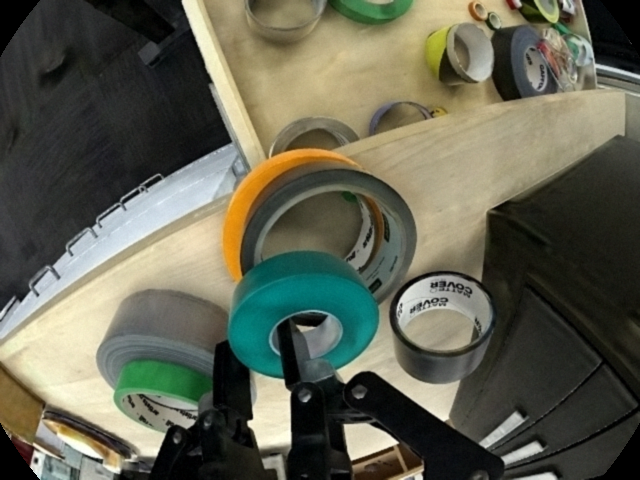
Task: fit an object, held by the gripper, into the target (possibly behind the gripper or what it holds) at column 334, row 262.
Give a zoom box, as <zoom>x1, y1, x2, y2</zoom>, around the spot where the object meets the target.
<zoom>140, 130, 490, 480</zoom>
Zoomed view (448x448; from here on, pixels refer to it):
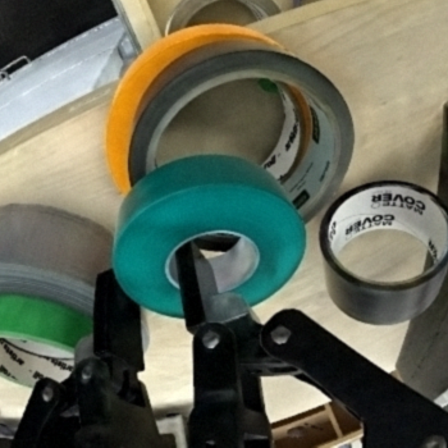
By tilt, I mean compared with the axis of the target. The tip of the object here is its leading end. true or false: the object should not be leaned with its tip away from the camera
true
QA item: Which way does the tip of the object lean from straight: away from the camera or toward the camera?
The tip leans 2° away from the camera.
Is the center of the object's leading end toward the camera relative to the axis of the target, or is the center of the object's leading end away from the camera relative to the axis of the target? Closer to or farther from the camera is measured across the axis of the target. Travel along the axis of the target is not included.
Away
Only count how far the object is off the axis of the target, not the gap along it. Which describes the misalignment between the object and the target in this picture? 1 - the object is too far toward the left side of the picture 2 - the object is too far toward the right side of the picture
1
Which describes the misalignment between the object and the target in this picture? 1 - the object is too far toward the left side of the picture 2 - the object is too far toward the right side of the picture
1
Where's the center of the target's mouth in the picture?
(249, 169)
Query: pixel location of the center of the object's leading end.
(205, 231)
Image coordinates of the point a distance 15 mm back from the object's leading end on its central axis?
(211, 257)
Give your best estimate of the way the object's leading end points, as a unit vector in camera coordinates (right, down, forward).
[-0.21, -0.43, 0.88]
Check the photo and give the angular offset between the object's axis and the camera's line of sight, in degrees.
42 deg
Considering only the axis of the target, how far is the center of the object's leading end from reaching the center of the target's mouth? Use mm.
7.0 mm
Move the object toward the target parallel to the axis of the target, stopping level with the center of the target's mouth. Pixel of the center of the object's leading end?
(202, 220)
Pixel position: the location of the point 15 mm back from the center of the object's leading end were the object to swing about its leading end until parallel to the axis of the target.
(211, 258)
